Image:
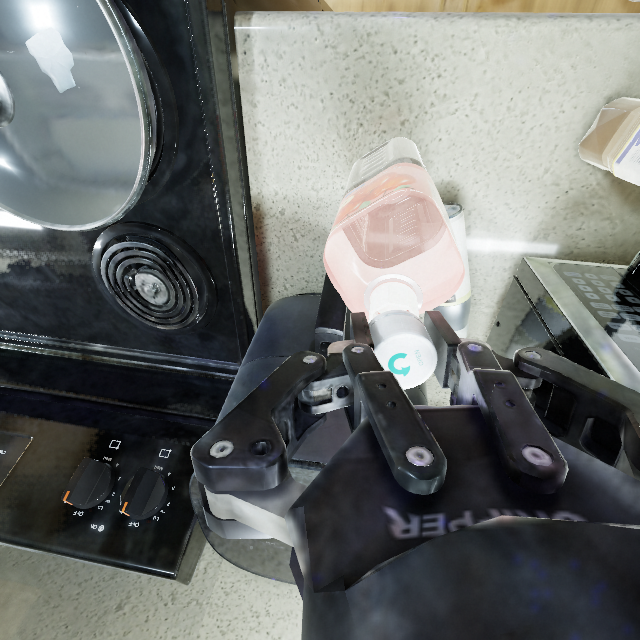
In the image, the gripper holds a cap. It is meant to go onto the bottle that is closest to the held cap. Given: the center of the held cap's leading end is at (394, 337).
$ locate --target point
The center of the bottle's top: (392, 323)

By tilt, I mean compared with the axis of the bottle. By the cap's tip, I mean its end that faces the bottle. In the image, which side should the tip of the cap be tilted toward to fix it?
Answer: Right
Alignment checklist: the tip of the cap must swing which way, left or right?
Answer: right
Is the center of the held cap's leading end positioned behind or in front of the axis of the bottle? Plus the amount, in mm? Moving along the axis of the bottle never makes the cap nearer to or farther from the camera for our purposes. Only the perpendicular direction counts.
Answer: Behind, 3.6 mm
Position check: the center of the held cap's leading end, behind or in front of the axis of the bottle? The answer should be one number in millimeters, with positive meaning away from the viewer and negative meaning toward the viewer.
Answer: 3.6
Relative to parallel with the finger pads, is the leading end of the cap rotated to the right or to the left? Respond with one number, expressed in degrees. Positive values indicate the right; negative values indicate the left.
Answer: 0
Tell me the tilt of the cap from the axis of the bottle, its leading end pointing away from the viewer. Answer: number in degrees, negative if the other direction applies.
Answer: 9
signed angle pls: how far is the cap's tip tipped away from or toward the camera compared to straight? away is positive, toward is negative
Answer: +9°
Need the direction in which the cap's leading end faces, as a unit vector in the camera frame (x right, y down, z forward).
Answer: [0.02, -0.44, 0.90]
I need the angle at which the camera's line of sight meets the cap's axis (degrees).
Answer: 31°
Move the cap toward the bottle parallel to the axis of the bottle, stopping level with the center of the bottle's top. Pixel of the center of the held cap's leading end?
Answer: (394, 328)
